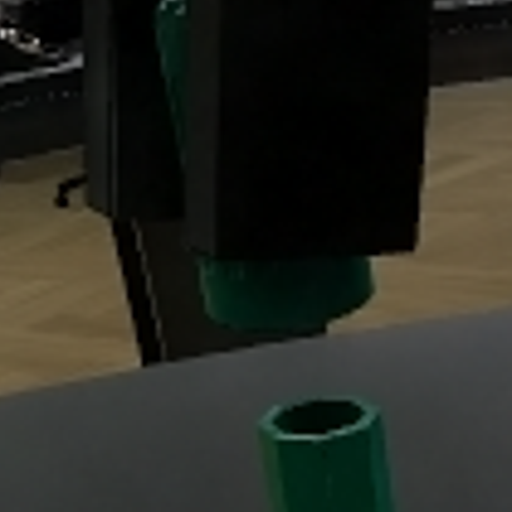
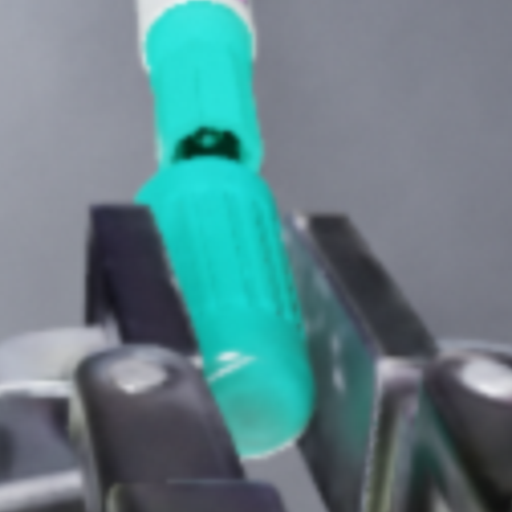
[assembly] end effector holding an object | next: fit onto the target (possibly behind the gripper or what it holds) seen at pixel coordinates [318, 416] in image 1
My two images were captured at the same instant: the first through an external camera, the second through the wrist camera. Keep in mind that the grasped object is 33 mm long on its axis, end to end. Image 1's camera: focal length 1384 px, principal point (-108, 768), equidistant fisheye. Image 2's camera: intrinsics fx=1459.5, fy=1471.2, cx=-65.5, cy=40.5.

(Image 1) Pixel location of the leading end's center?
(289, 299)
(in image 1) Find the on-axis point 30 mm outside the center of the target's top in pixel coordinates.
(268, 135)
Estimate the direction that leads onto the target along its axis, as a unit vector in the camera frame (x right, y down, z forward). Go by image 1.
[0.27, 0.81, 0.52]
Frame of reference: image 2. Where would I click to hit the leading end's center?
(201, 217)
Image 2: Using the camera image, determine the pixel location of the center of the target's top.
(210, 161)
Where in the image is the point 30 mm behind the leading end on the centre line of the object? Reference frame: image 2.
(239, 396)
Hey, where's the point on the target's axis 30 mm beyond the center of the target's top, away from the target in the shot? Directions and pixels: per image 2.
(226, 306)
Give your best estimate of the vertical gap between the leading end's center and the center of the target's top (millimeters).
13 mm
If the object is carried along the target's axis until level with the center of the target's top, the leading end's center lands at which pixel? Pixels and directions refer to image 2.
(196, 161)
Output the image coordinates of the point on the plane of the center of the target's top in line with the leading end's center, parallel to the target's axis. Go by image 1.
(308, 413)
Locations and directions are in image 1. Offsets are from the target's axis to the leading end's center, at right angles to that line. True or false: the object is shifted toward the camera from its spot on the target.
False
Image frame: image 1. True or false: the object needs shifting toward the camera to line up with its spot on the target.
True
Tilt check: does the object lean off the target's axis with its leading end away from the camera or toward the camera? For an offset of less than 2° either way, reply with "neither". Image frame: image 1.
Away
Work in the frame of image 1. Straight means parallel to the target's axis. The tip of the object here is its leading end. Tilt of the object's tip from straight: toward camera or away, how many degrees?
Away, 5°
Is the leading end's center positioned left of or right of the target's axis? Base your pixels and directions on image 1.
Left
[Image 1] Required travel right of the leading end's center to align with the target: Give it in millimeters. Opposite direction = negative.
+1
